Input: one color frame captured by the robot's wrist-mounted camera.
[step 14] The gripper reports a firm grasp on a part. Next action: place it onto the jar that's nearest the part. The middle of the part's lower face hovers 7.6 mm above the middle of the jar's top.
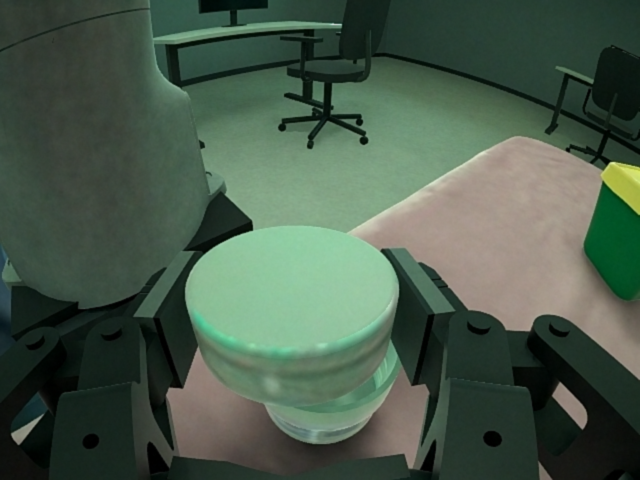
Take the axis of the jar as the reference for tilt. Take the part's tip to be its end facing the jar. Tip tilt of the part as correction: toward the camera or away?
As correction, the tip should be tilted 11.4° away from the camera.
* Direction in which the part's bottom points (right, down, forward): [-0.02, 0.88, 0.48]
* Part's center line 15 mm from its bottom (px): [291, 286]

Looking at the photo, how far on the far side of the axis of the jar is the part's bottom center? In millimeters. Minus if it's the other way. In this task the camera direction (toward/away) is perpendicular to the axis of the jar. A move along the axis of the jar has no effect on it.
-1.8

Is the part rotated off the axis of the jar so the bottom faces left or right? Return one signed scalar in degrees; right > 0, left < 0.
0.9
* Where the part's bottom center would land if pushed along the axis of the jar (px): [294, 341]
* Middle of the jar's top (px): [324, 336]
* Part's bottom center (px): [293, 327]

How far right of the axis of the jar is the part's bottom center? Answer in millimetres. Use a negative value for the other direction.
-9.4

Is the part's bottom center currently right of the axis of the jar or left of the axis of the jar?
Left
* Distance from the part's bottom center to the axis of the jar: 9.6 mm
